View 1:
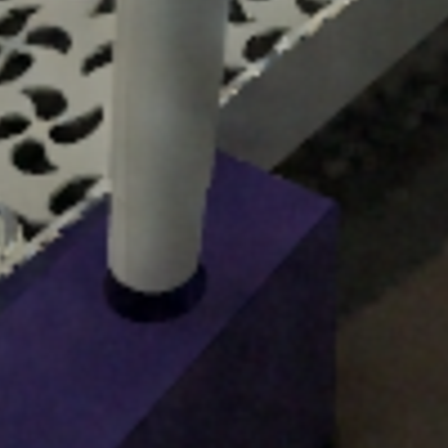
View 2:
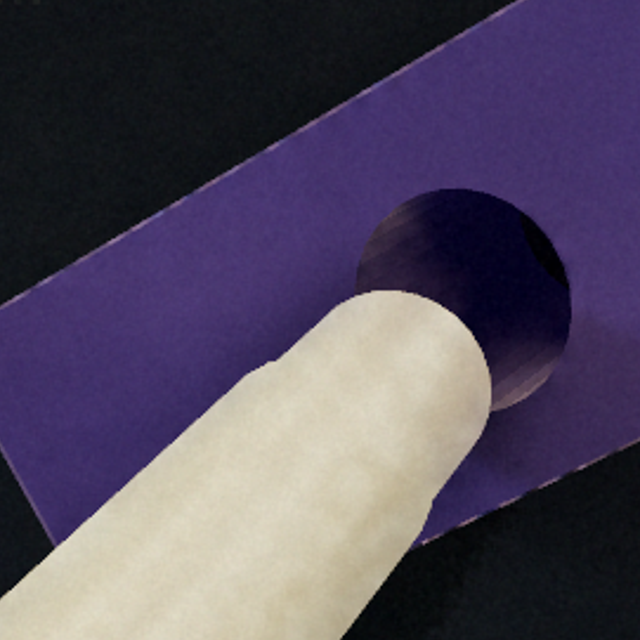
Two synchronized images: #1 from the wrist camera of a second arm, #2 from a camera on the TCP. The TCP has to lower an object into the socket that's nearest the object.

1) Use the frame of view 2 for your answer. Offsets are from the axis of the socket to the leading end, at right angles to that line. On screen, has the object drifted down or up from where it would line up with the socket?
Down
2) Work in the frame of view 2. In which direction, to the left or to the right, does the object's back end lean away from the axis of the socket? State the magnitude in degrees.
5.3° right
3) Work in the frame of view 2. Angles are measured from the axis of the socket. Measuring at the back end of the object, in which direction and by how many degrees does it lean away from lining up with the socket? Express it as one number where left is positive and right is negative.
-5.3°
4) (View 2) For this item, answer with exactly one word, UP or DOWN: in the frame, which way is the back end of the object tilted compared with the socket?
DOWN
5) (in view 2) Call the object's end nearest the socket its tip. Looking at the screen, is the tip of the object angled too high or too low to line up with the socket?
Too high
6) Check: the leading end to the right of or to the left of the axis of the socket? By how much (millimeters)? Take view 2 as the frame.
1.2 mm left
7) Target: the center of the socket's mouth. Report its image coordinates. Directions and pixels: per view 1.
[155, 283]
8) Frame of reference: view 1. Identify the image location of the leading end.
[153, 262]
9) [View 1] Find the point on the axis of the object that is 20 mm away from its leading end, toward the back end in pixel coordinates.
[161, 158]
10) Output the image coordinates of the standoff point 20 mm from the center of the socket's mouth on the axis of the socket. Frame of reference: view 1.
[148, 182]
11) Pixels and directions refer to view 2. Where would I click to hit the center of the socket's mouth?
[461, 302]
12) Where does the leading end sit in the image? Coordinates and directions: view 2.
[399, 380]
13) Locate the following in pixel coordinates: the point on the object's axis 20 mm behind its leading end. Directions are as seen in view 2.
[305, 485]
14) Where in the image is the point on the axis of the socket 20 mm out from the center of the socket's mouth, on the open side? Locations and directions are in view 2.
[347, 374]
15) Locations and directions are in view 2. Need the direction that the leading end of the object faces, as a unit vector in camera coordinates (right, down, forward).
[0.32, -0.36, 0.88]
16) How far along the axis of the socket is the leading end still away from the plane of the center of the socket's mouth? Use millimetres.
8.1 mm
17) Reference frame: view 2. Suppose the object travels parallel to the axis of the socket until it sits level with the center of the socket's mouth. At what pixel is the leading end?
[443, 351]
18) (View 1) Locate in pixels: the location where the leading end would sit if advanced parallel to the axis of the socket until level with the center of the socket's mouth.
[156, 302]
